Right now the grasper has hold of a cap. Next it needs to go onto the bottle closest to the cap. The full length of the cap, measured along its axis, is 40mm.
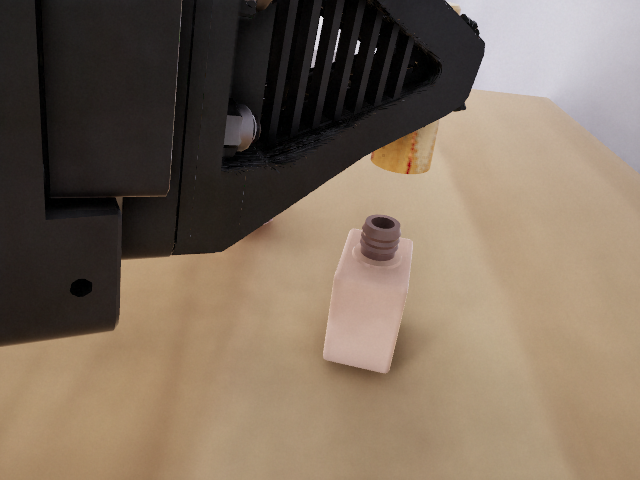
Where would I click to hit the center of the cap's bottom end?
(400, 162)

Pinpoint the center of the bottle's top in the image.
(383, 222)

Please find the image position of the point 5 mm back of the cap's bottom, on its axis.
(403, 144)

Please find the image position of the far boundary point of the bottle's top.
(384, 214)

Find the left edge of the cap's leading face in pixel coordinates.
(370, 157)

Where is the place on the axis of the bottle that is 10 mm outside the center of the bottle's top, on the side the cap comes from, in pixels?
(389, 190)

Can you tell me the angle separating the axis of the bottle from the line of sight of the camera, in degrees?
62 degrees

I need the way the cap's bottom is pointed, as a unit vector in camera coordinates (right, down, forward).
[-0.10, 0.86, 0.49]

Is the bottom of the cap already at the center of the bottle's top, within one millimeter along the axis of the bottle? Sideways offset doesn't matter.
no

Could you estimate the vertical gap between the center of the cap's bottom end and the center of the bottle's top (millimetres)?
18.2 mm

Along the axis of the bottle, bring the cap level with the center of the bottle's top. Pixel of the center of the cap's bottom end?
(388, 221)

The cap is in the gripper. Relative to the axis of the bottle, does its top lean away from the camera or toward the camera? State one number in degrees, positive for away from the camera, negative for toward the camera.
1

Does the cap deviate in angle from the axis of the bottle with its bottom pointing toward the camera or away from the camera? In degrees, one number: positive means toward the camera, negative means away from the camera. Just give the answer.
1

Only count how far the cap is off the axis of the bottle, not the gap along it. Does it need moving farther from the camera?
No.

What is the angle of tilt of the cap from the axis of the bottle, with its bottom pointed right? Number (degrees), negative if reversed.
0

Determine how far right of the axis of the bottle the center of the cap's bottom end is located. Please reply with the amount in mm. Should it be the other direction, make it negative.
1.5
